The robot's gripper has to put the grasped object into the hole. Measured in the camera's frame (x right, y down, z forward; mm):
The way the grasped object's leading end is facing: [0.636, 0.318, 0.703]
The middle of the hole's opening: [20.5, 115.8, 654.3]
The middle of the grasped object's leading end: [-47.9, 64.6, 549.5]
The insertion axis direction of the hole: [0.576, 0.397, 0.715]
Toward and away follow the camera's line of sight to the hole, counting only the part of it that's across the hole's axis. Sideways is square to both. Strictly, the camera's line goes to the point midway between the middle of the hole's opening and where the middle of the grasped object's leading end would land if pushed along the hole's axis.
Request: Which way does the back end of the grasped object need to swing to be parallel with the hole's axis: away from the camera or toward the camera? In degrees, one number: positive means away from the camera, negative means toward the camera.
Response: -2
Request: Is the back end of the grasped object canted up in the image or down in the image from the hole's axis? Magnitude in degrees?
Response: down, 5°
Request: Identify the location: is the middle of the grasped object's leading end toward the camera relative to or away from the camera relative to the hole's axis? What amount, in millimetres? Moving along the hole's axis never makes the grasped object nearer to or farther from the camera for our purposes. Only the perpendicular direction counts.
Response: toward, 12.6 mm
